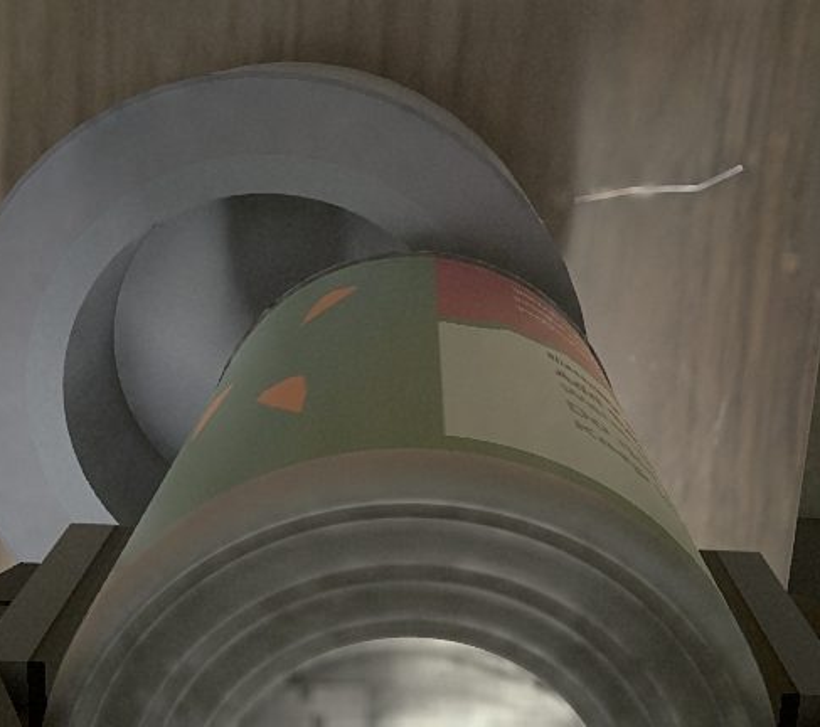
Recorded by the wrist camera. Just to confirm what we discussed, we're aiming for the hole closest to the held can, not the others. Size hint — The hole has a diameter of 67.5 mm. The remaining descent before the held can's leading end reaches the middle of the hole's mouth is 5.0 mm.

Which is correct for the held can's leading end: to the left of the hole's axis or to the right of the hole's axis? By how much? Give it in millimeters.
24.4 mm right
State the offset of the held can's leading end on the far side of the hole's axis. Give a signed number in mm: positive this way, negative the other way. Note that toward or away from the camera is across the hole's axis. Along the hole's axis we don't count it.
+2.7
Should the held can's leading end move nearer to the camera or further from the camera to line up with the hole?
nearer
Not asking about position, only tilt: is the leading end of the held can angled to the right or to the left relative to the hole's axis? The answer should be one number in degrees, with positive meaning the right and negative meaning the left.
0
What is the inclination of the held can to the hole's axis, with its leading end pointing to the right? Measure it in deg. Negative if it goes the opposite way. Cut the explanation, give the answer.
0
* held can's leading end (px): (414, 453)
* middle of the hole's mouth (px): (270, 400)
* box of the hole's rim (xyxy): [63, 194, 476, 590]
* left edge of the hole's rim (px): (64, 361)
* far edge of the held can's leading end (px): (375, 638)
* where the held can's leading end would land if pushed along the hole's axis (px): (414, 443)
